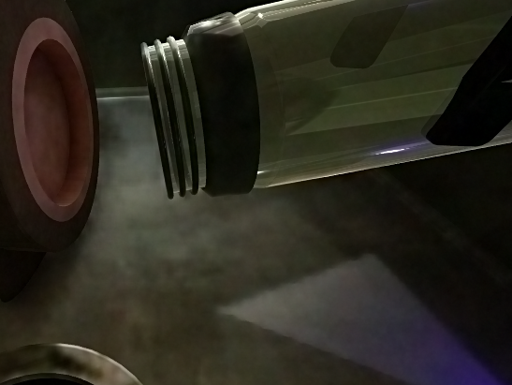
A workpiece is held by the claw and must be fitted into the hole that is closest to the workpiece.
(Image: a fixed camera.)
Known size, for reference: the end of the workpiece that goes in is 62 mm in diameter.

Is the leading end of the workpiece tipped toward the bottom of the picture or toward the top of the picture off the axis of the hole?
down

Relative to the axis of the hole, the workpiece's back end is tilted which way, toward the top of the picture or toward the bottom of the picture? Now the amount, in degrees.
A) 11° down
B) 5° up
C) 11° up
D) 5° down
C

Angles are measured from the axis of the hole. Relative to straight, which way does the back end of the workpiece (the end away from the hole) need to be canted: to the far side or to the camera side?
Camera side

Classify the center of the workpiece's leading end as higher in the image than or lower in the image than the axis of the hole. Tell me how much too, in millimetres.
higher, 0.9 mm

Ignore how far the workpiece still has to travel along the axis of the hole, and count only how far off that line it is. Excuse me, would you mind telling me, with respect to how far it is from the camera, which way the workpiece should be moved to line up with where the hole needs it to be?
Nearer the camera

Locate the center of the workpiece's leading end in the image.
[154, 126]

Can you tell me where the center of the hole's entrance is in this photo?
[64, 128]

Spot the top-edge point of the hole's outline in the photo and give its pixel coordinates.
[58, 41]

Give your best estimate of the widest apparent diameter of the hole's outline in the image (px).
167 px

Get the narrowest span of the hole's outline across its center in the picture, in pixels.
64 px

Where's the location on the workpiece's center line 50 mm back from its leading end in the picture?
[274, 102]

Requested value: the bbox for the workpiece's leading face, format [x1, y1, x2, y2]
[139, 42, 168, 199]

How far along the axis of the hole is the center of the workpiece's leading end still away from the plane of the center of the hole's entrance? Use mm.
36.9 mm

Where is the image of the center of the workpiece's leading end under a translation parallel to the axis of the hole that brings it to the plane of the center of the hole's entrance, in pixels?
[70, 126]

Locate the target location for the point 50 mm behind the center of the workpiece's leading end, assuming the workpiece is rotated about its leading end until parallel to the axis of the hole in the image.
[278, 127]
